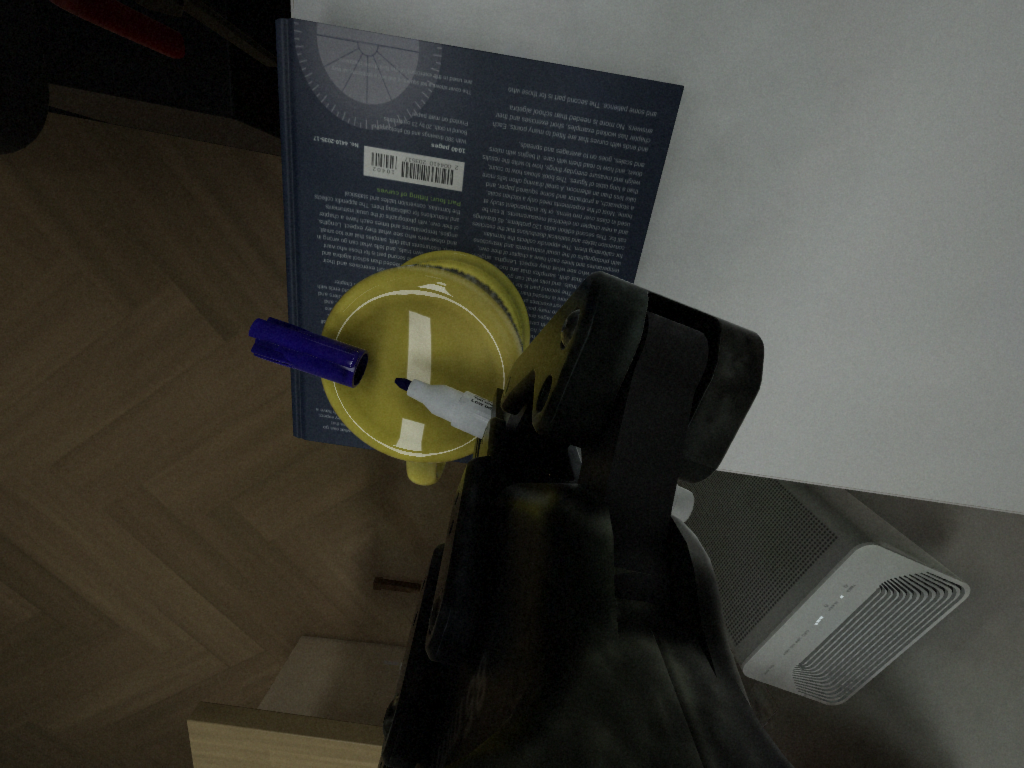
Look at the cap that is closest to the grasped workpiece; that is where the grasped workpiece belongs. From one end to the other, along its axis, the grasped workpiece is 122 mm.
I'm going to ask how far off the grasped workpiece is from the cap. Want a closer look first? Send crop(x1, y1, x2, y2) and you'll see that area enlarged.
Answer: crop(310, 300, 460, 450)
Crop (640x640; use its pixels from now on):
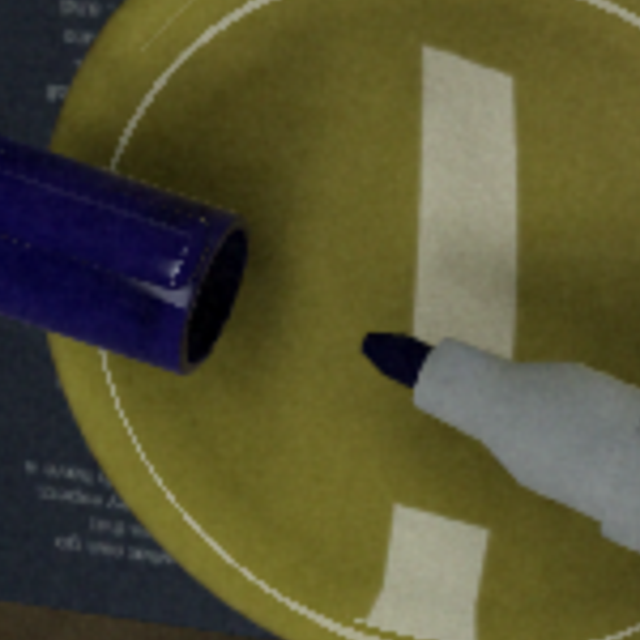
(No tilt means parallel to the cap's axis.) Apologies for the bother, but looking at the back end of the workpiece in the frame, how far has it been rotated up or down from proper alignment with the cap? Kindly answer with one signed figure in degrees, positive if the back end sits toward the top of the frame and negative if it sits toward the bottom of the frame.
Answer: -5.2°
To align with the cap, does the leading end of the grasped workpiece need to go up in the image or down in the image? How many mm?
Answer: 0.3 mm down
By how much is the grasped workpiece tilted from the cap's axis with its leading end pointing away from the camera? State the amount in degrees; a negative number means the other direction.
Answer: 11.4
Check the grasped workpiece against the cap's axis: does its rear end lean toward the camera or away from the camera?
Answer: toward
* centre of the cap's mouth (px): (216, 296)
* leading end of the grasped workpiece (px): (361, 340)
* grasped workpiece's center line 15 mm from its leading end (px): (505, 404)
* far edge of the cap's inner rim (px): (233, 301)
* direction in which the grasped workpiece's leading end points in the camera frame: [-0.92, -0.39, 0.08]
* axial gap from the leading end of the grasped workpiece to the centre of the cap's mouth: 13.2 mm
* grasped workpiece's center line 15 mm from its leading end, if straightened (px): (516, 392)
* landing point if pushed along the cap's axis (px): (222, 294)
